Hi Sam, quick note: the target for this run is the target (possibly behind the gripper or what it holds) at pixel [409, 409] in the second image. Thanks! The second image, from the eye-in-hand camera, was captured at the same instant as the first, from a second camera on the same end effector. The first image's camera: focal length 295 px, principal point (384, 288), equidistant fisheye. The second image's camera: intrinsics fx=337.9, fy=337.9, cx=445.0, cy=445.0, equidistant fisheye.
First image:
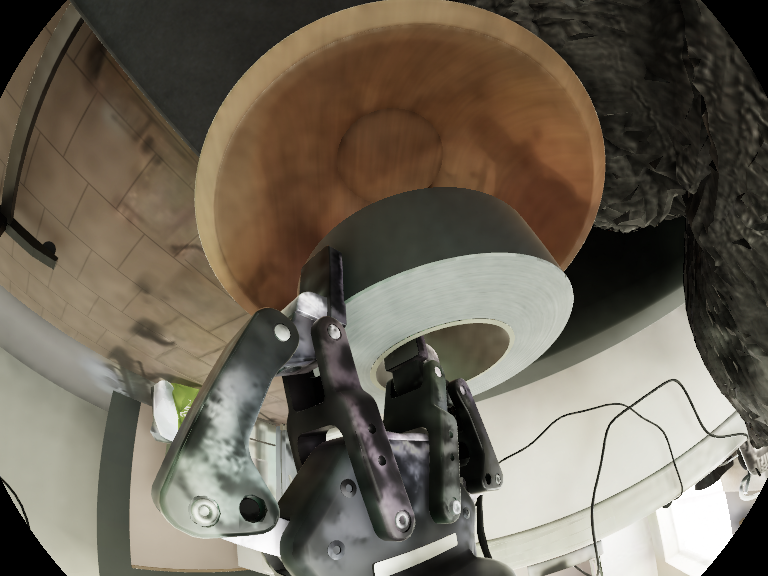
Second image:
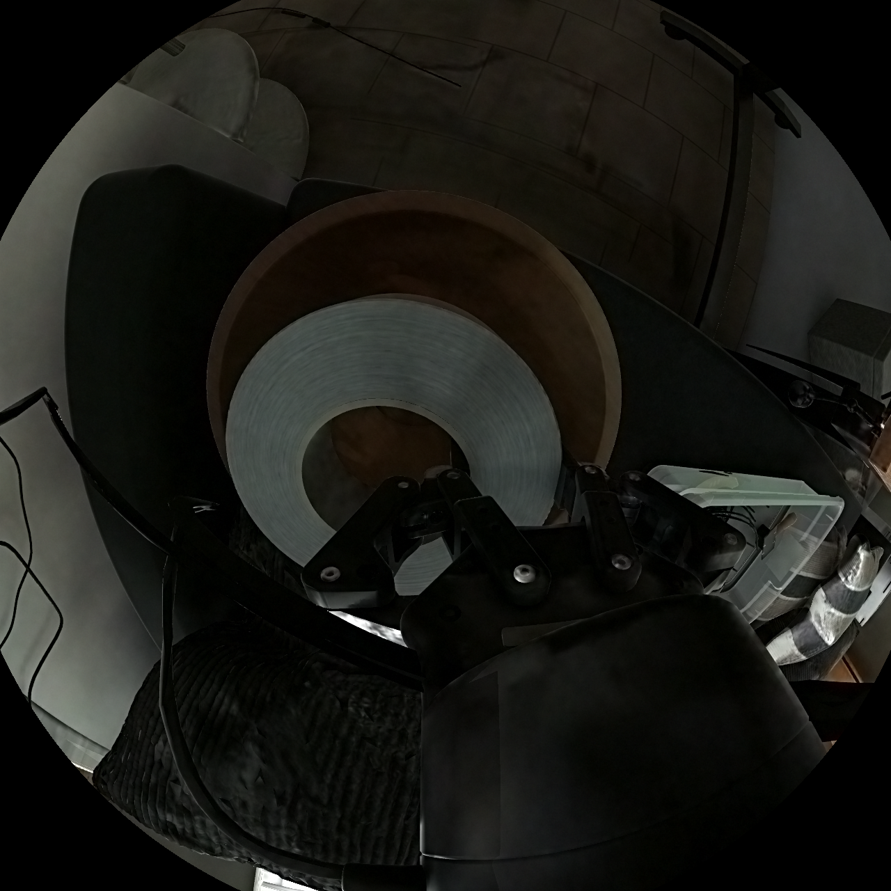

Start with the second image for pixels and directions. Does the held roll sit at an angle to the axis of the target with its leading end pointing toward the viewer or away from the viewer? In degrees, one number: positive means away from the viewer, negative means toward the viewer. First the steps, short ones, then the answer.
Leading end at (396, 437)
30 mm back along its center line: (389, 465)
If it were straight, that would be at (389, 463)
The difference has a component of 1.6 px away from the viewer
At about 1.8 px/mm, that's 1.6 / 1.8 = 0.9 mm
Its back end leans asin(0.9 / 30) = 2° that way, so its leading end points toward the viewer
Final answer: -2

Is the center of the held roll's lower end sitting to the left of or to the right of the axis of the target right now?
left

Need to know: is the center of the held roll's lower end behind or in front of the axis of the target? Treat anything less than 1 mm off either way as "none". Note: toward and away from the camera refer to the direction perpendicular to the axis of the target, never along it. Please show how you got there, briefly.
The second image: leading end at (396, 437), target at (409, 409)
The first image: leading end at (423, 297), target at (411, 212)
Let g be the gap along the axis, d the offset away from the second image's camera, and s the offset to the right in the second image
s ≈ -3.7 mm
In the second image it looks 17.1 mm out along the axis: 0.35 g + 0.94 d + 0.02 s = 17.1
In the first image it looks 52.6 mm out along the axis: 0.6 g - 0.1 d - 0.79 s = 52.6
Solving: g = 80.8 mm, d = -11.8 mm
Final answer: in front
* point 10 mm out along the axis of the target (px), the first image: (414, 219)
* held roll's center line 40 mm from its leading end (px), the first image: (440, 351)
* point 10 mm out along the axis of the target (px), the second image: (408, 413)
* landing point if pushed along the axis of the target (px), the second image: (408, 394)
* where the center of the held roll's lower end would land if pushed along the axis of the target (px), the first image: (400, 221)

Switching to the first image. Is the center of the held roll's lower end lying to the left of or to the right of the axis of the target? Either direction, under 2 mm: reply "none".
left

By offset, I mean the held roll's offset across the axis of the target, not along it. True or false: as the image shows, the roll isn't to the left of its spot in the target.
False
